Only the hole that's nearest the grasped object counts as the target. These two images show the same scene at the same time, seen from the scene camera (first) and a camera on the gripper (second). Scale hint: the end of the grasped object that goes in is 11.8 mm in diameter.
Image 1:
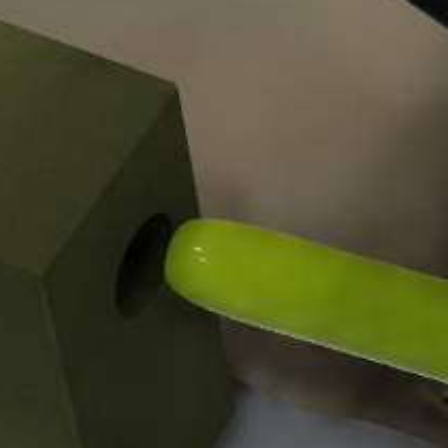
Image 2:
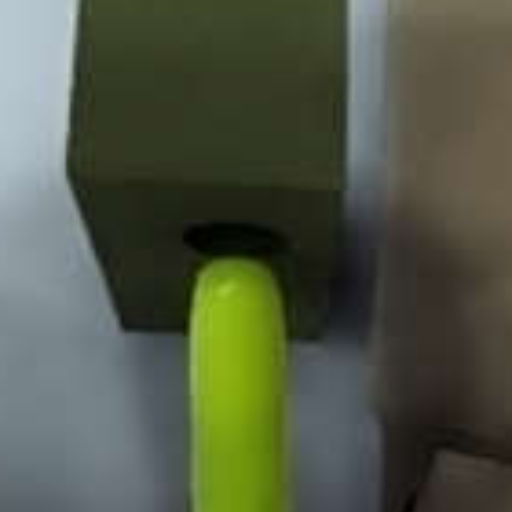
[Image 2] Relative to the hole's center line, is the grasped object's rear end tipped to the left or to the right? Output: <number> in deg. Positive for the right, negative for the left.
+5
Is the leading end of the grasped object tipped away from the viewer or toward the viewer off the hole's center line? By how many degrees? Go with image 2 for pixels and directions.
1° away
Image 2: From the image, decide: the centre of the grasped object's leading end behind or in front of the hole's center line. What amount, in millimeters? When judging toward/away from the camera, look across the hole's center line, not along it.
4.8 mm in front
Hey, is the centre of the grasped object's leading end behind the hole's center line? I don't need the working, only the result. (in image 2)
No
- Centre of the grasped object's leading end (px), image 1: [176, 252]
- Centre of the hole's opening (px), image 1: [144, 265]
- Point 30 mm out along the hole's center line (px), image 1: [356, 346]
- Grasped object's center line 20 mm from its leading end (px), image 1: [324, 295]
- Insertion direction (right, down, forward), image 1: [-0.84, -0.32, 0.43]
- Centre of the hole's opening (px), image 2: [234, 241]
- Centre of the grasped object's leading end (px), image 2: [235, 265]
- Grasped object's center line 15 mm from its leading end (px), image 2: [239, 378]
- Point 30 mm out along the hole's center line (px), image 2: [222, 463]
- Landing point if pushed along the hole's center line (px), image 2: [237, 228]
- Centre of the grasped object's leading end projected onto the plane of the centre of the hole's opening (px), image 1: [141, 239]
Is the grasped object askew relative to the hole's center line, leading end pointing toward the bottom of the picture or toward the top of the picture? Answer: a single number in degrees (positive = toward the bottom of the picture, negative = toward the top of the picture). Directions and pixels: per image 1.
+5
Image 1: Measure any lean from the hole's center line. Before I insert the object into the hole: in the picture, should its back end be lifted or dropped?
Dropped
